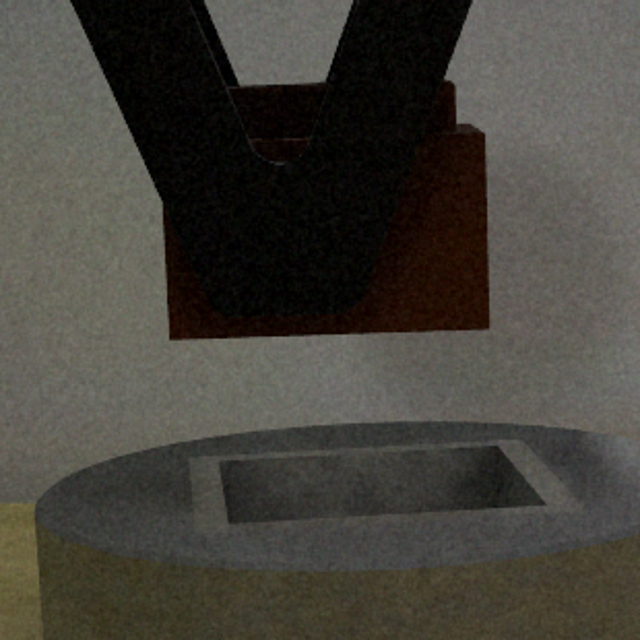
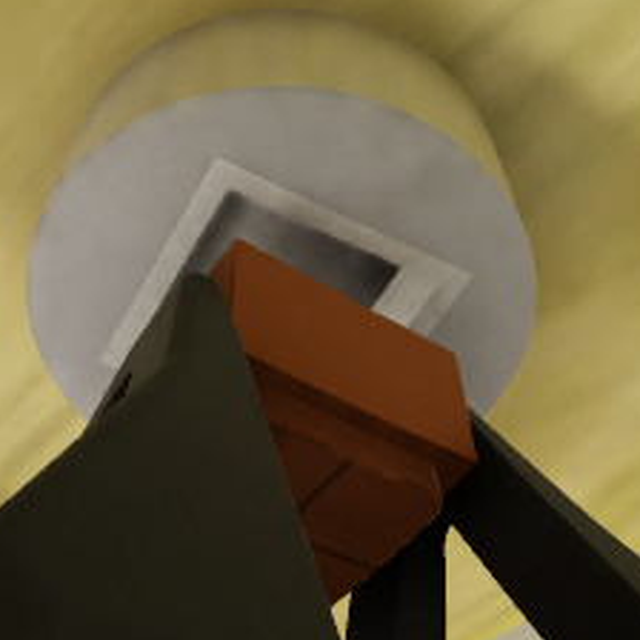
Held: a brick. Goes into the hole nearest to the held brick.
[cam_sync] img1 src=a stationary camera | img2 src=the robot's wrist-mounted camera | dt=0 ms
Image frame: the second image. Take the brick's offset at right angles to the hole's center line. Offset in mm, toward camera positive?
4.4 mm

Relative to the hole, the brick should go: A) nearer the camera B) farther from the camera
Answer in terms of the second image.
B

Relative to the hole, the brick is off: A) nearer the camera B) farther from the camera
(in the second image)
A

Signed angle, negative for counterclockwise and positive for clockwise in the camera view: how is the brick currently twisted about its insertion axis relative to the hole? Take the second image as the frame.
5.7°

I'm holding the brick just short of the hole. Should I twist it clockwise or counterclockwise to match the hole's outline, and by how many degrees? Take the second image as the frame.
Counterclockwise, 5.7 degrees.

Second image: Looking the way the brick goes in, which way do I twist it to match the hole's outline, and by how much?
Counterclockwise, 5.7°
